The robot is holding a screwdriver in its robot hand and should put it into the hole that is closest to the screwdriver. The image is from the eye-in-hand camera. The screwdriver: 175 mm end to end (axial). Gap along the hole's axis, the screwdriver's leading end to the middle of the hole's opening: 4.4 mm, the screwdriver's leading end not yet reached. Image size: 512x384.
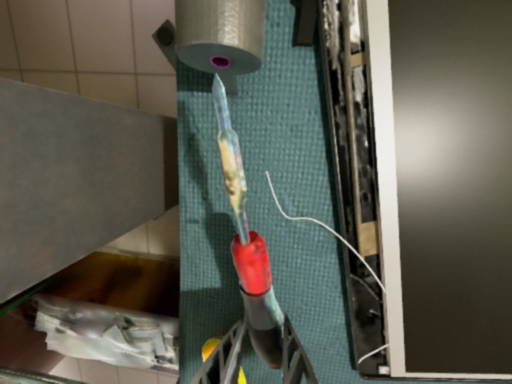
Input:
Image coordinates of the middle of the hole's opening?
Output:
(220, 62)
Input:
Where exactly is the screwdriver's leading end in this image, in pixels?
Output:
(215, 73)
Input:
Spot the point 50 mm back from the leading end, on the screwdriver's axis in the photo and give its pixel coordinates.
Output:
(244, 197)
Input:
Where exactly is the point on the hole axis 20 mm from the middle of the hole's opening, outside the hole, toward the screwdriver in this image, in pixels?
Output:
(220, 119)
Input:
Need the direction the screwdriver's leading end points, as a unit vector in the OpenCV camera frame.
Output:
[-0.19, -0.91, -0.37]
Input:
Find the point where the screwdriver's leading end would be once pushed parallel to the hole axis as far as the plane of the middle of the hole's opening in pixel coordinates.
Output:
(215, 59)
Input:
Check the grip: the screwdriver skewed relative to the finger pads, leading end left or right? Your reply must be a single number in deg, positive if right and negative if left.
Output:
-2
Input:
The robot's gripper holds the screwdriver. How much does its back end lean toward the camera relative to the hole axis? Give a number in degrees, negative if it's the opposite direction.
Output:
-6
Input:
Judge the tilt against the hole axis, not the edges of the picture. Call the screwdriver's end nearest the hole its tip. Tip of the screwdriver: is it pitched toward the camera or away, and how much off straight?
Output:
Toward, 6°
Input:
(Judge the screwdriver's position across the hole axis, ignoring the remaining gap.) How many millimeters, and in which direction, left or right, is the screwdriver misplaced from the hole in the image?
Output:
2.0 mm, left
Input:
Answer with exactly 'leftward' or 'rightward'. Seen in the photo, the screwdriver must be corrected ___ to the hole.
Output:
rightward
